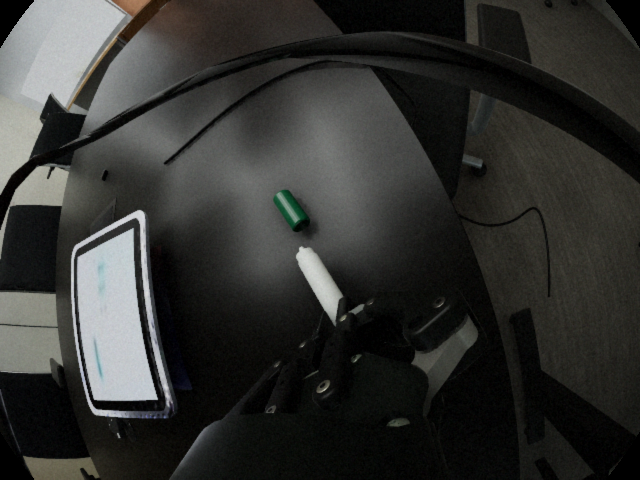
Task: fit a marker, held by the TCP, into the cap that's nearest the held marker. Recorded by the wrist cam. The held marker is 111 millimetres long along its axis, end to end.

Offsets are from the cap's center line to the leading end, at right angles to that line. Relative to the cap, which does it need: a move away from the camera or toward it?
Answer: away

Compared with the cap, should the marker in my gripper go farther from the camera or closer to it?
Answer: It should go farther from the camera.

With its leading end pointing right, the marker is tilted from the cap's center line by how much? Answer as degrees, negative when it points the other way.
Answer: 3

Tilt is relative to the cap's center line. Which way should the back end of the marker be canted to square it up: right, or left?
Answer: It should be canted right.

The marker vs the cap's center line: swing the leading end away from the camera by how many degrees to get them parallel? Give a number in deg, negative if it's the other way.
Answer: -7

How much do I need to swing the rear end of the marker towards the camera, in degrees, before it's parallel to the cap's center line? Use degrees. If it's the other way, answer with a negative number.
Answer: -7

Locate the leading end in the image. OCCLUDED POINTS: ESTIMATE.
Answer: (300,247)

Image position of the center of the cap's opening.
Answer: (302,225)

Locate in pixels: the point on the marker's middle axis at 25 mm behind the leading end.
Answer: (315,271)

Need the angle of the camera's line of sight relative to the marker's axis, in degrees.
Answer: 60

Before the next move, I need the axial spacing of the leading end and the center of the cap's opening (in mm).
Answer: 22.7

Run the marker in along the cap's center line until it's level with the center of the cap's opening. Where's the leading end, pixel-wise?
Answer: (286,226)
